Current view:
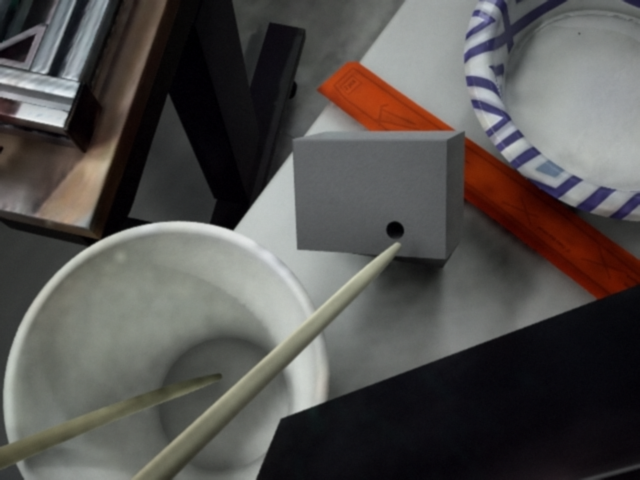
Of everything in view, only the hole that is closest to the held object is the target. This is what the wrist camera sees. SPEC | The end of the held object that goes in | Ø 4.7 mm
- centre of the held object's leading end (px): (398,245)
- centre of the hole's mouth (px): (395,230)
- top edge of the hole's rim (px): (395,221)
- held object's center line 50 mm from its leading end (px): (337,303)
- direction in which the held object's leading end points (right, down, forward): [0.44, -0.31, 0.84]
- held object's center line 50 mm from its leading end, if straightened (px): (352,289)
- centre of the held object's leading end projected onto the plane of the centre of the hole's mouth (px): (404,240)

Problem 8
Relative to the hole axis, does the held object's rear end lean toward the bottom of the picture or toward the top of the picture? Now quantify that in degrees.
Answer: down, 5.5°

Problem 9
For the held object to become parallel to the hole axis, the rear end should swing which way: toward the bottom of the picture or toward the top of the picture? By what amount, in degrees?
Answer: up, 5.5°

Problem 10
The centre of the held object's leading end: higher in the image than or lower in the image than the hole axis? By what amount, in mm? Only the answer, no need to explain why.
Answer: lower, 3.3 mm

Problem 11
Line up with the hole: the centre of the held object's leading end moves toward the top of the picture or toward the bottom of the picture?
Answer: up

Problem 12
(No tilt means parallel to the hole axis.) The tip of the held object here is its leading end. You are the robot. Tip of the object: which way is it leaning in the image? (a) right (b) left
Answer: a

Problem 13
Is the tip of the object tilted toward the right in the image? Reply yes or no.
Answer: yes
